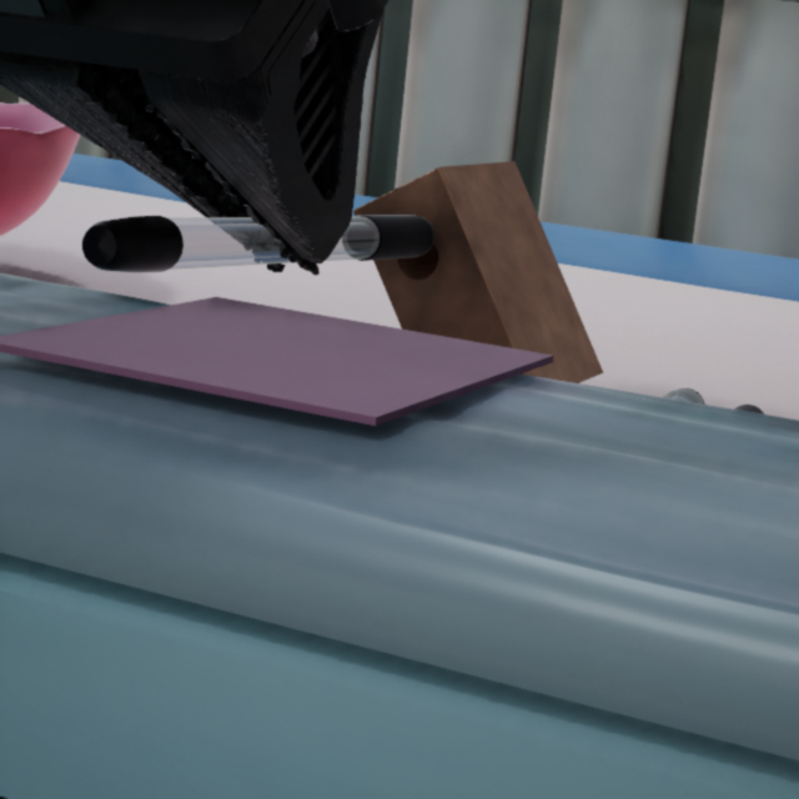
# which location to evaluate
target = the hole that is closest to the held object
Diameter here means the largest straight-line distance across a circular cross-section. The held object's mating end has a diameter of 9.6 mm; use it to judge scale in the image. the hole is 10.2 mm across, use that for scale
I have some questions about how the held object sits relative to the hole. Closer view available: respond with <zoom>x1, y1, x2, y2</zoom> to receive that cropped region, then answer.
<zoom>300, 200, 440, 340</zoom>
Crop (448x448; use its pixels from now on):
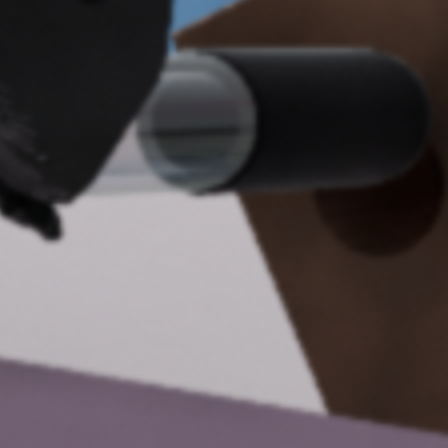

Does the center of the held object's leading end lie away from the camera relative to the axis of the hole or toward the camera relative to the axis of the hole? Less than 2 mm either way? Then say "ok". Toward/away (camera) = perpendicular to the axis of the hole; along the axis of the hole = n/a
ok

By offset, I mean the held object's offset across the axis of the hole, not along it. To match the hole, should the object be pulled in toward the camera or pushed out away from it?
Pushed out

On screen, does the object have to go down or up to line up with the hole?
Down

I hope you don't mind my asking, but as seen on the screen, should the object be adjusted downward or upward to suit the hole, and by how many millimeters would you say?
Downward, 5 mm

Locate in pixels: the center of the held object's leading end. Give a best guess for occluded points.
(379, 116)

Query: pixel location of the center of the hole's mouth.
(378, 184)

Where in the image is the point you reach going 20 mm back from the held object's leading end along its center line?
(254, 120)

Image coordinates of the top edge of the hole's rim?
(366, 112)

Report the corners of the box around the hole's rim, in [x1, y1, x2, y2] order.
[313, 112, 443, 256]

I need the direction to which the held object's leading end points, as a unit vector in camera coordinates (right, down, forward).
[0.43, -0.09, 0.90]

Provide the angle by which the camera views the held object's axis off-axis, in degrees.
25°

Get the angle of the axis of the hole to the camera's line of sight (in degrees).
26°

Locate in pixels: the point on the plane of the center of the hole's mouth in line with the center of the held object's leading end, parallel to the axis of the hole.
(386, 115)

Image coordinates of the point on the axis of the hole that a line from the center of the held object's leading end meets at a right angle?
(371, 185)
